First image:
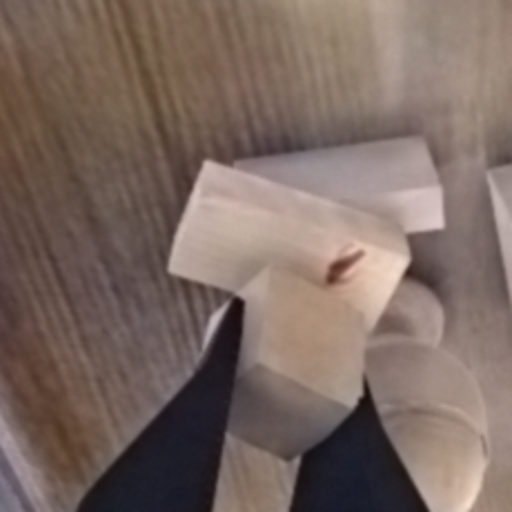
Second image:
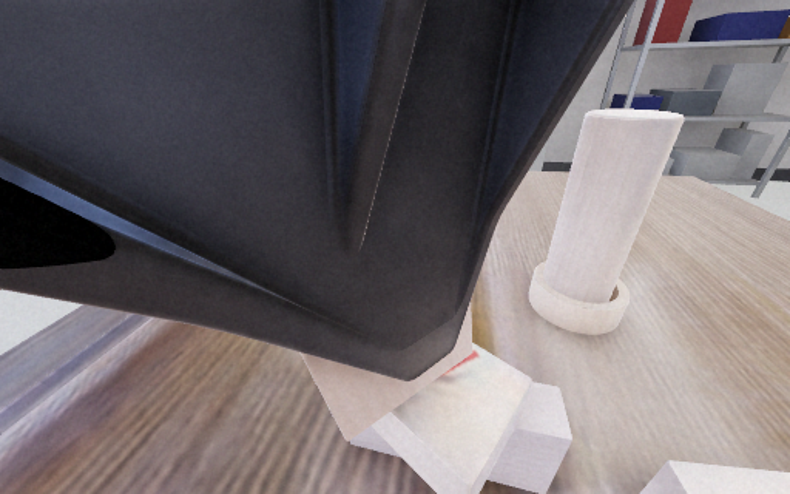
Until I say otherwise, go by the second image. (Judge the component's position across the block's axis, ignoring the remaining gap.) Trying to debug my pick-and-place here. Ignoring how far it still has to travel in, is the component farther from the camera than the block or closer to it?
Closer

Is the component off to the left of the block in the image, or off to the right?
It's off to the left.

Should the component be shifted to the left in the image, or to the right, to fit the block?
It should be shifted to the right.

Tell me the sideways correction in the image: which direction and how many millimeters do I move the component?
Right, 5 mm

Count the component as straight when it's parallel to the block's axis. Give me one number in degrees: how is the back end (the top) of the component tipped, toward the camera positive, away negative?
+3°

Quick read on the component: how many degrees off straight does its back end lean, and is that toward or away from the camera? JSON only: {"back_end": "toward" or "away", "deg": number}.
{"back_end": "toward", "deg": 3}

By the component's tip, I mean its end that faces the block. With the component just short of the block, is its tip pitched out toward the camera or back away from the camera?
Back away from the camera

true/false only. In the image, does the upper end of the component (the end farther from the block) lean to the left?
true

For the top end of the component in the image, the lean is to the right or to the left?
left

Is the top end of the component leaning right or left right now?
Left

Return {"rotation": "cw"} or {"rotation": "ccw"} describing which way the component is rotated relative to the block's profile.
{"rotation": "cw"}

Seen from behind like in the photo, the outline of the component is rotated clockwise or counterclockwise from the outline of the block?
clockwise
